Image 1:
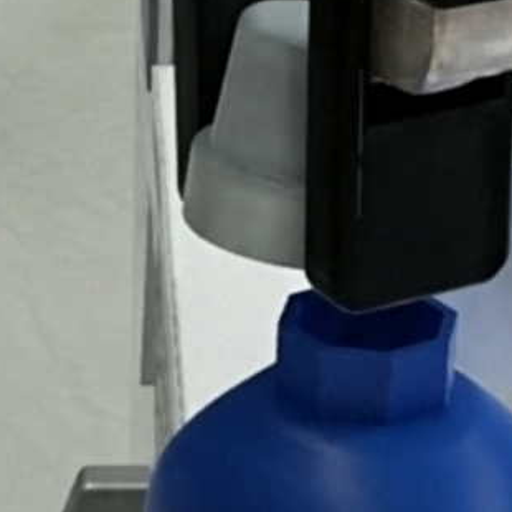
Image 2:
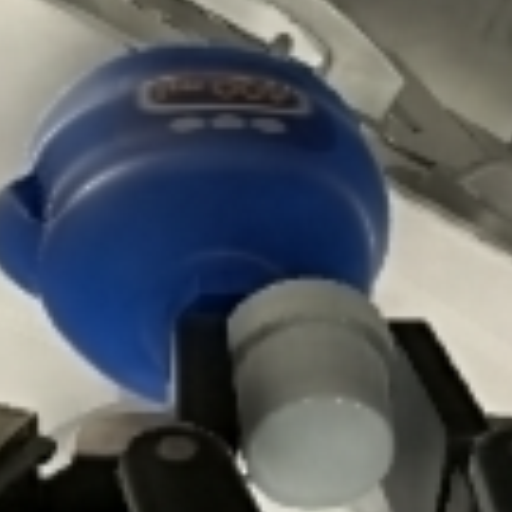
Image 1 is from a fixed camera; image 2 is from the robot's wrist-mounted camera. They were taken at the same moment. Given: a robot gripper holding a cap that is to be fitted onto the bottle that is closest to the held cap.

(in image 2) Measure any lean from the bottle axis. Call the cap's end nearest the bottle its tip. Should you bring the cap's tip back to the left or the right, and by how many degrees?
The left, 2°

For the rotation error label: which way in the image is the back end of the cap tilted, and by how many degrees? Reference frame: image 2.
Left, 2°

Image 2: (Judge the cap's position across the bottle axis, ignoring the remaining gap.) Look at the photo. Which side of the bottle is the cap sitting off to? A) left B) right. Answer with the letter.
B

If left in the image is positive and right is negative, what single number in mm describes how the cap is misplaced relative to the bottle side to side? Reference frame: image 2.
-11 mm

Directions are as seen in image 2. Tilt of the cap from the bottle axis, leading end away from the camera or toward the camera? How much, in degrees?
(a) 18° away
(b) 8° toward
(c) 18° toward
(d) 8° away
b

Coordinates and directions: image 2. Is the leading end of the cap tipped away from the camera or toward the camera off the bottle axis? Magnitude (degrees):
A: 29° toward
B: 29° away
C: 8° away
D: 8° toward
D

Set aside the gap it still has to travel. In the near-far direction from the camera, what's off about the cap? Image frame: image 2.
It's too near the camera.

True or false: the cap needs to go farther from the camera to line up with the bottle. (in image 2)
True
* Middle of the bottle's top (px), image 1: [367, 316]
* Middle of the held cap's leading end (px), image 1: [295, 233]
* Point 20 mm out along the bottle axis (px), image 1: [375, 143]
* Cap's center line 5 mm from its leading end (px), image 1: [303, 189]
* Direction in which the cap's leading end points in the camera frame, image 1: [-0.18, 0.92, 0.35]
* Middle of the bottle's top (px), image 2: [228, 351]
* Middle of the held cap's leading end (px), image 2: [303, 352]
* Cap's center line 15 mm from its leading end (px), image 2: [313, 416]
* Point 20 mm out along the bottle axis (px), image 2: [234, 416]
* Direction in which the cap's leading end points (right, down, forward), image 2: [0.04, -0.37, 0.93]
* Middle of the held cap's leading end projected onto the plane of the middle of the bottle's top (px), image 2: [299, 333]
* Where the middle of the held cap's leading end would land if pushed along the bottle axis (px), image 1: [293, 286]

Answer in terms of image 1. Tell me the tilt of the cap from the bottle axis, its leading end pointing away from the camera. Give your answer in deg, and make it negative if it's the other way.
-4

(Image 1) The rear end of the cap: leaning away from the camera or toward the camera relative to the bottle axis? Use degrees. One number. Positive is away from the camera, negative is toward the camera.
+4
